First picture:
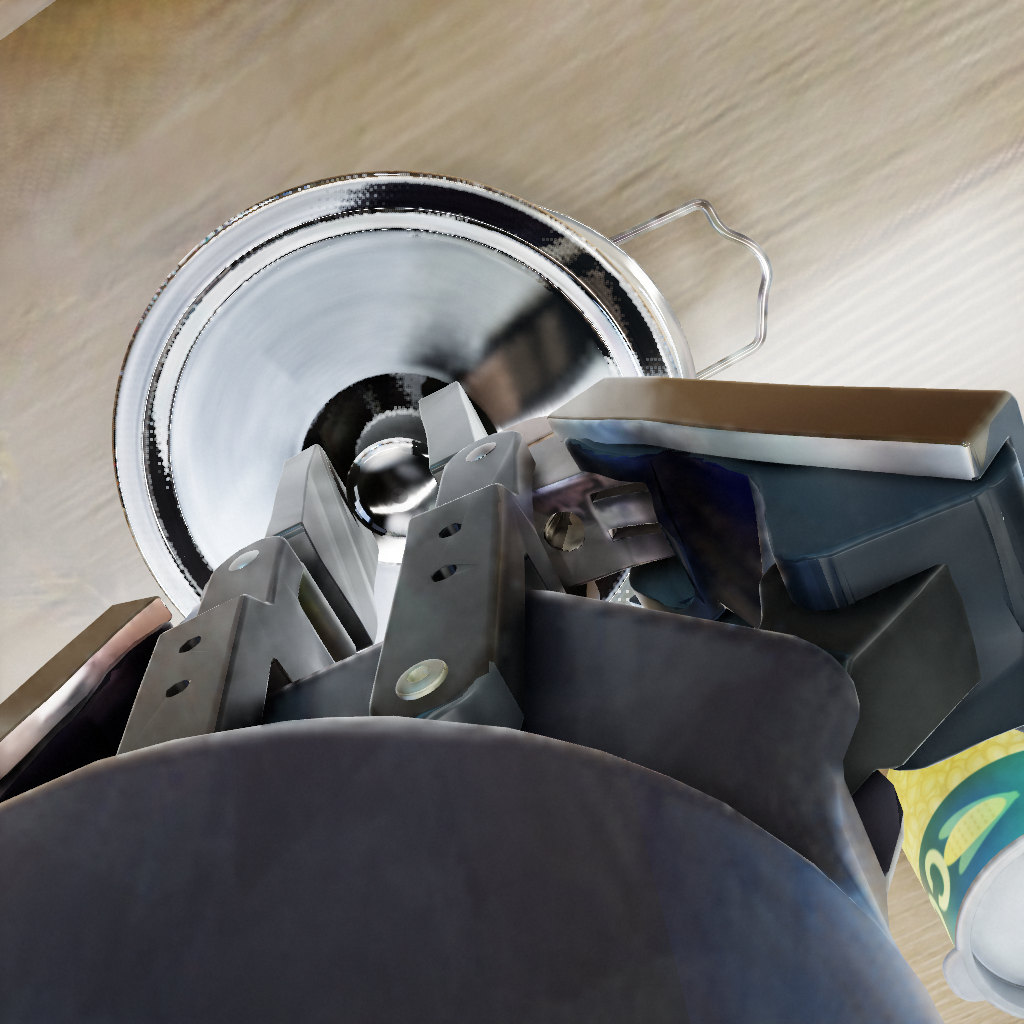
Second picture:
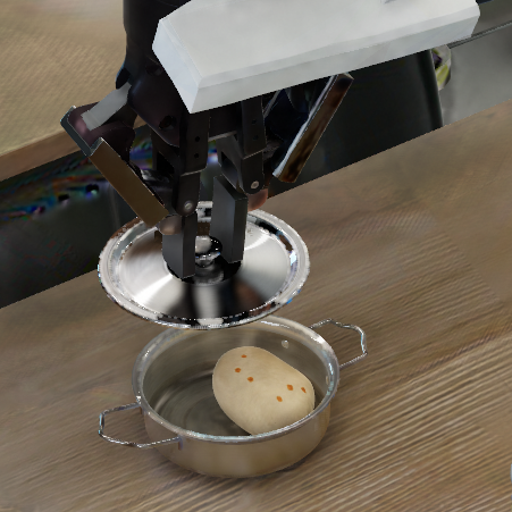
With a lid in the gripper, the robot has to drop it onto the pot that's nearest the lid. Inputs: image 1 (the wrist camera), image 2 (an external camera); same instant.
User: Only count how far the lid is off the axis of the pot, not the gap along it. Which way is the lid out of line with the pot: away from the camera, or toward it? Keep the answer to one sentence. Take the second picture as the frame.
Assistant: It is out of line away from the camera.
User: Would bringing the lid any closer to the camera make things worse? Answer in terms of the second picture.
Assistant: No
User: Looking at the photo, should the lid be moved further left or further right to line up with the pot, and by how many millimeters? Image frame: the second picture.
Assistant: Further right, 13 mm
